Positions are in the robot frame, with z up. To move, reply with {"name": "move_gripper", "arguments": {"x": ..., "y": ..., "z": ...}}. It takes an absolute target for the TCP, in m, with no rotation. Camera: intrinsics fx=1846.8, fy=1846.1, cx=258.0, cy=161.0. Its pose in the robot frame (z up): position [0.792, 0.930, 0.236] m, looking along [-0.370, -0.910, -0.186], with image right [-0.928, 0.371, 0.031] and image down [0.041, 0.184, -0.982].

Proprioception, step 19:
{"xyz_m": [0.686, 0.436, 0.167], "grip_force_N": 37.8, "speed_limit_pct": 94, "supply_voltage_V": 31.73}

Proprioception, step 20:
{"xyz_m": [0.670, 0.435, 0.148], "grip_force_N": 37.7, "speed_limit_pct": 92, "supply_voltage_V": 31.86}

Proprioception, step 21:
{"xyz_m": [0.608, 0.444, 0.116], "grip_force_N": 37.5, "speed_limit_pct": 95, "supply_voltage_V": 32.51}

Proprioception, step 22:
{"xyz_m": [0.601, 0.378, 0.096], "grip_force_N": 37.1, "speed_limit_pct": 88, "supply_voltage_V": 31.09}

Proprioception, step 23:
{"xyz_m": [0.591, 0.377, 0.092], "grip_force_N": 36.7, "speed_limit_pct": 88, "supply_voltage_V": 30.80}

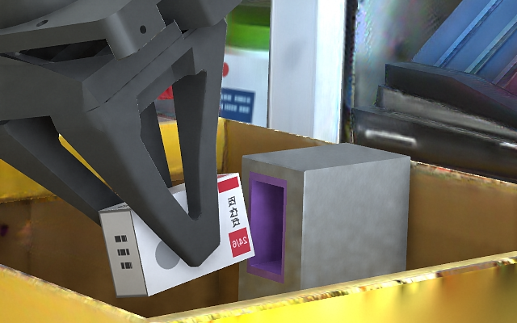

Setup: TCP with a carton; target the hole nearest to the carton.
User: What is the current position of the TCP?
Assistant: [0.591, 0.377, 0.092]
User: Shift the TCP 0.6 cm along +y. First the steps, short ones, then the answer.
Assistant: Now at [0.591, 0.377, 0.092]
Move by [0.000, 0.006, 0.000]
x: 0.591 + 0.000 = 0.591
y: 0.377 + 0.006 = 0.383
z: 0.092 + 0.000 = 0.092
Answer: {"name": "move_gripper", "arguments": {"x": 0.591, "y": 0.383, "z": 0.092}}
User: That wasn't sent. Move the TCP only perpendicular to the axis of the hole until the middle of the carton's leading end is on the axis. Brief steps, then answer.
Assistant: Now at [0.591, 0.377, 0.092]
Move by [0.001, -0.002, -0.007]
x: 0.591 + 0.001 = 0.592
y: 0.377 - 0.002 = 0.375
z: 0.092 - 0.007 = 0.085
Answer: {"name": "move_gripper", "arguments": {"x": 0.592, "y": 0.375, "z": 0.085}}
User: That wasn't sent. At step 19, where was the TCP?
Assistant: [0.686, 0.436, 0.167]
